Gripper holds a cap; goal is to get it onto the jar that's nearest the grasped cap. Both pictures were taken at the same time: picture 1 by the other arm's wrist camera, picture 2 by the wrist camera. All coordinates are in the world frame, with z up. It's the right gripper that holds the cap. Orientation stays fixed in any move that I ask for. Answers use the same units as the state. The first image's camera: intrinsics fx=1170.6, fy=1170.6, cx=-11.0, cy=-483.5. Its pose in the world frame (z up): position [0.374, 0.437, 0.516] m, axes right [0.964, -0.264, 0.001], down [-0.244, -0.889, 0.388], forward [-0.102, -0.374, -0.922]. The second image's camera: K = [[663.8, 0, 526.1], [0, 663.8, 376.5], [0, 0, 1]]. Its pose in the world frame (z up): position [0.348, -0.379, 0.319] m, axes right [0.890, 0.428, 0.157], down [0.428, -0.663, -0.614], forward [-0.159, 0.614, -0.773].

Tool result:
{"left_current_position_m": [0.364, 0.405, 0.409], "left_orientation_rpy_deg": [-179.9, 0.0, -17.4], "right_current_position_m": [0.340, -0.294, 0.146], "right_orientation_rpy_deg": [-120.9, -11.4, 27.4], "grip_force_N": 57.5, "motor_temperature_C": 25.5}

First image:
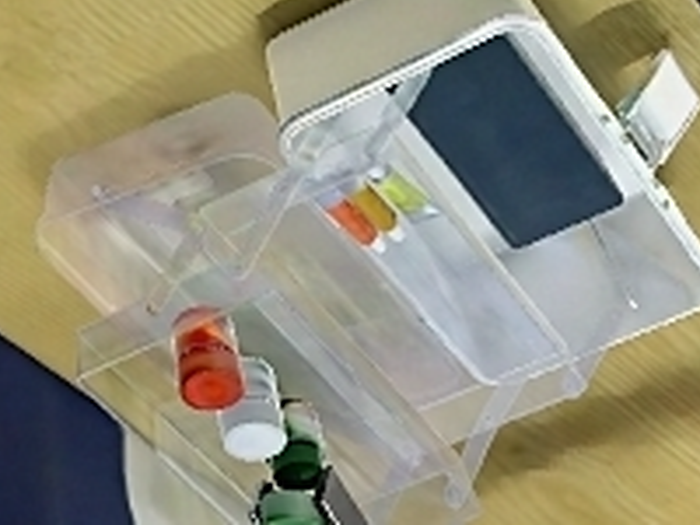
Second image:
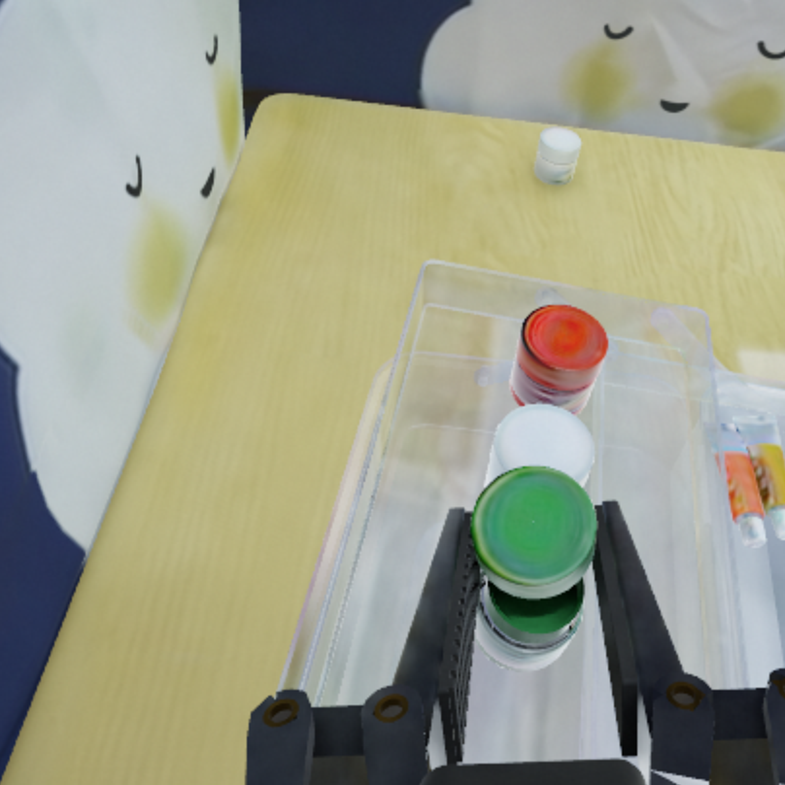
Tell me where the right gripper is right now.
[0.340, -0.294, 0.146]
